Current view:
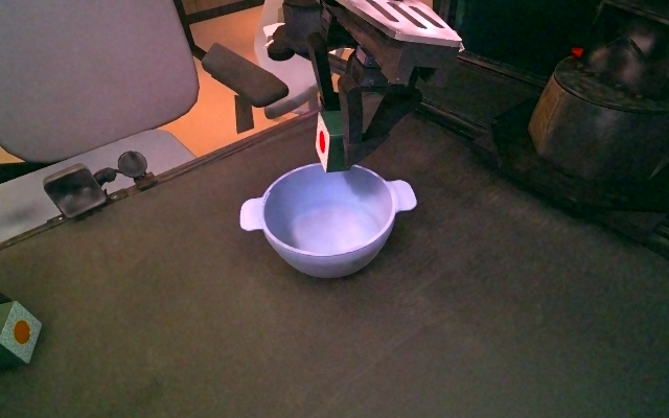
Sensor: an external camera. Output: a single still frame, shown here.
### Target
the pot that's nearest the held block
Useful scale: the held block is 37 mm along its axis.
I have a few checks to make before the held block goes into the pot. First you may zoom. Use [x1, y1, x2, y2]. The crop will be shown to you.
[260, 60, 480, 280]
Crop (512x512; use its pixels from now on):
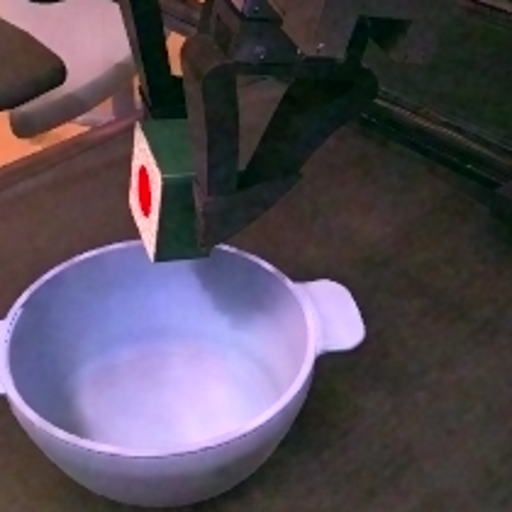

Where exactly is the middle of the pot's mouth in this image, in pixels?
[155, 332]

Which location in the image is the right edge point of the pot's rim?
[306, 319]

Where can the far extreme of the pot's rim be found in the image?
[148, 243]

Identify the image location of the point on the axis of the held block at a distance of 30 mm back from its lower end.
[176, 163]

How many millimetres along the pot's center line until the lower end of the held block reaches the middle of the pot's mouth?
34.2 mm

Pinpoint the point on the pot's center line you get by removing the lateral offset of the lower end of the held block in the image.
[148, 261]

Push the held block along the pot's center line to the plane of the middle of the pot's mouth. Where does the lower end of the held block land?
[173, 302]

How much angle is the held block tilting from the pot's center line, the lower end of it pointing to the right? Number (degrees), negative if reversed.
-9

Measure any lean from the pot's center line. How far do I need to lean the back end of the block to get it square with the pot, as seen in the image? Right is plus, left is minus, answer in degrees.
-9°

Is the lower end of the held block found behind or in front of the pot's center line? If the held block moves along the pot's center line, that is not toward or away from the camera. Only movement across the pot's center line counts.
behind

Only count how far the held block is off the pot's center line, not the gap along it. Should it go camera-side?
Yes.

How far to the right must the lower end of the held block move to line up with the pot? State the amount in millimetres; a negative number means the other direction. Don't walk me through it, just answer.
-8.0

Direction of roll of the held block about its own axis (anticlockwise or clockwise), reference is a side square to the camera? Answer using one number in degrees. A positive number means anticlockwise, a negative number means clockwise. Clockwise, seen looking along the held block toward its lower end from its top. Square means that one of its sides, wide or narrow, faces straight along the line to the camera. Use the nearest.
19

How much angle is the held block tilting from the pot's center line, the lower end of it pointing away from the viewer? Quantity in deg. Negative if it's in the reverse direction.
2

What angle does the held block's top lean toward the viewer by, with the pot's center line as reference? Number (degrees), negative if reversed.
2
